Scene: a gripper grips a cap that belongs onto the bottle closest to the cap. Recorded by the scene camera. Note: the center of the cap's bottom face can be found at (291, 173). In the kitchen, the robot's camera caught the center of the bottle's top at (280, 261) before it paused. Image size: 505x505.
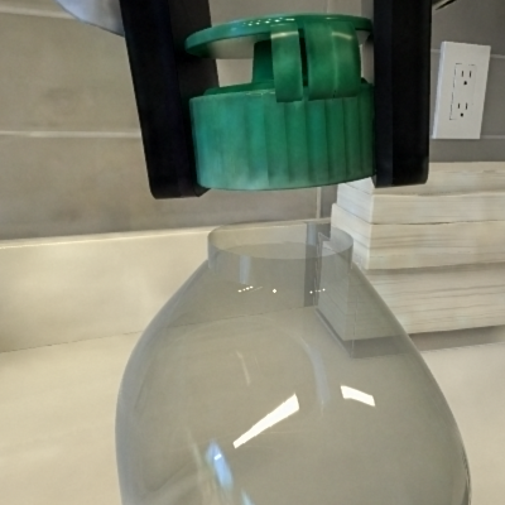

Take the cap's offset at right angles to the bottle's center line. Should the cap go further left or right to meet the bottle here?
left

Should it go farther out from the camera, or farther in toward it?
Farther in toward the camera, 1.5 mm.

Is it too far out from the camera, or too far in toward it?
Too far out from the camera, 1.5 mm.

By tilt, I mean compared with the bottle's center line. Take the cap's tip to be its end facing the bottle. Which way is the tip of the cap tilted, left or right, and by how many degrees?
Right, 6.0 degrees

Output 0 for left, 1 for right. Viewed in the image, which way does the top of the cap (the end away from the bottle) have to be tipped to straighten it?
1

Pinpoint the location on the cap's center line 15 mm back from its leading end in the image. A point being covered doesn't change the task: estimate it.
(284, 74)

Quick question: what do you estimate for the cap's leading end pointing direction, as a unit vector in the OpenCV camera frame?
[0.08, 0.97, 0.24]

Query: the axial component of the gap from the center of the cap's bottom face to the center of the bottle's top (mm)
14.3

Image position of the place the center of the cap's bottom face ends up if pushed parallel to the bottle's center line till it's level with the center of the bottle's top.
(288, 258)
